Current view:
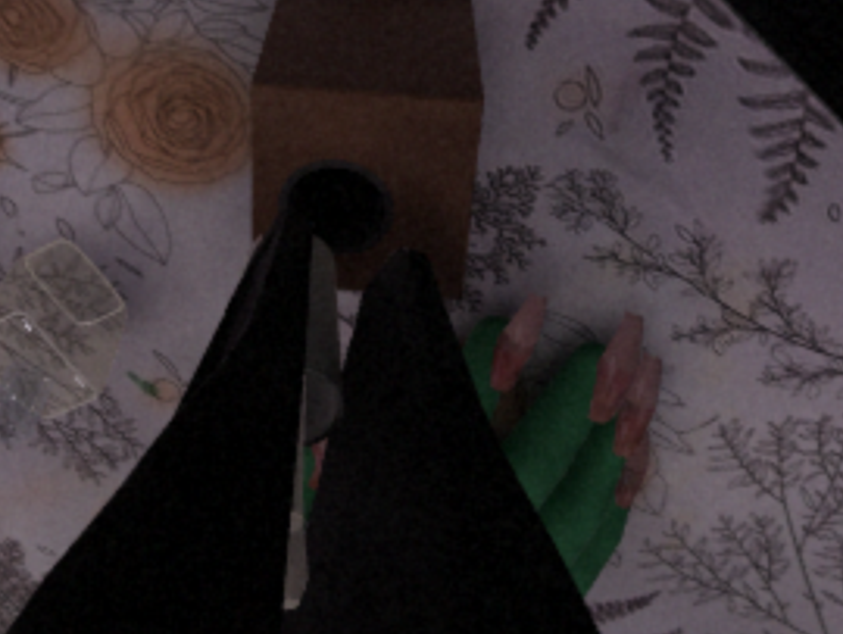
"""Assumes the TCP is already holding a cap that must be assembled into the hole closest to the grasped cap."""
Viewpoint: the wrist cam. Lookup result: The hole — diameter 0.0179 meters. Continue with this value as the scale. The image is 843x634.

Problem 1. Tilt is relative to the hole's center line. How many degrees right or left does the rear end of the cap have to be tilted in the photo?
7° left.
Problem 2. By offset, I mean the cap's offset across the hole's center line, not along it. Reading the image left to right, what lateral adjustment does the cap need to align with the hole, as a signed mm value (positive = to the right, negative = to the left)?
+6.7 mm
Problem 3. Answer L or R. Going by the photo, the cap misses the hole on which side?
L
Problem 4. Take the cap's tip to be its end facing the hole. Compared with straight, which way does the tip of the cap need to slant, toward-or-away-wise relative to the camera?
Toward the camera
